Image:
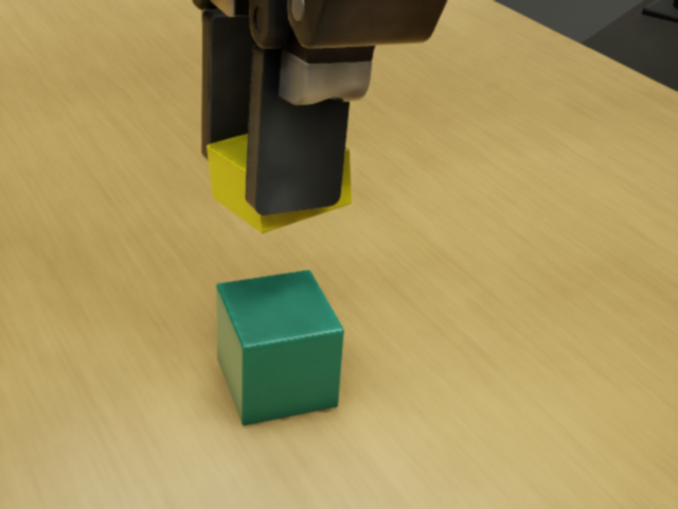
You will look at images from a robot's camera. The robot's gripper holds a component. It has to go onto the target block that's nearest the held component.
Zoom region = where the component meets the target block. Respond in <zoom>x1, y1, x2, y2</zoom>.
<zoom>140, 90, 400, 350</zoom>
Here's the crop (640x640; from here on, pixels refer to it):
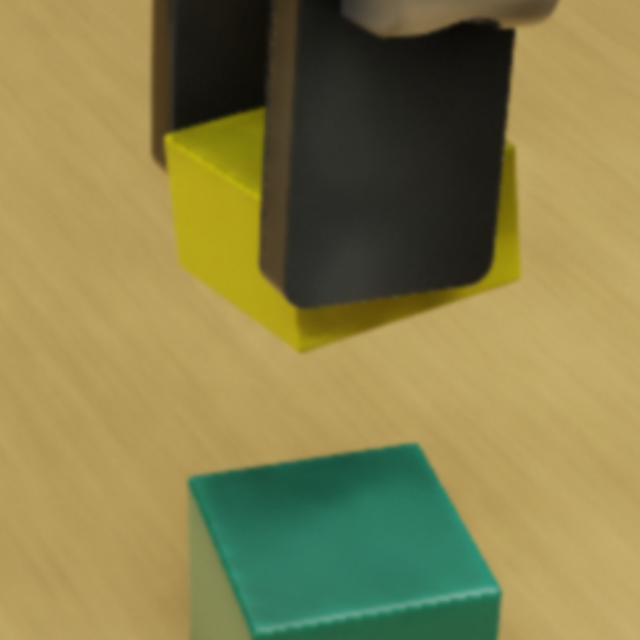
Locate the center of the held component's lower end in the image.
[348, 274]
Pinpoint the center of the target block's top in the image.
[340, 530]
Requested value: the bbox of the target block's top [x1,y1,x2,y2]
[184, 438, 505, 634]
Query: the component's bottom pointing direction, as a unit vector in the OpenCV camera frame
[0.04, 0.88, 0.48]
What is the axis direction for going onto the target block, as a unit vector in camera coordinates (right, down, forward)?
[-0.06, 0.83, 0.55]
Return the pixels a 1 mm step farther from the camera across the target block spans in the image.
5.5
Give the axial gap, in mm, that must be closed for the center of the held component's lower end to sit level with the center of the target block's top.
31 mm
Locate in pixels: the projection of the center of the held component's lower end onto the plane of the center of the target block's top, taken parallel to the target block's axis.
[340, 518]
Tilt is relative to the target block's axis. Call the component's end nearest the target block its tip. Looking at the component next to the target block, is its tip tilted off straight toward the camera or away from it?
Its tip is tilted off toward the camera.
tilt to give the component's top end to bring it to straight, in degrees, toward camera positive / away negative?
+5°
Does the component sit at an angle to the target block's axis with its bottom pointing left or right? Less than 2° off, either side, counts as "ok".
right
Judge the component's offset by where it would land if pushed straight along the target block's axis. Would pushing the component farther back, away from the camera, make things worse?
Yes
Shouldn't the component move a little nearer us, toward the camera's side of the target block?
Yes
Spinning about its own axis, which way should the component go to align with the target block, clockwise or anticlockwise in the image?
It should go clockwise.
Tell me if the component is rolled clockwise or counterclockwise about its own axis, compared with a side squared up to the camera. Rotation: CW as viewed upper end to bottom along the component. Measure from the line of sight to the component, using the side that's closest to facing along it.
counterclockwise
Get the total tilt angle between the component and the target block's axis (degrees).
8°
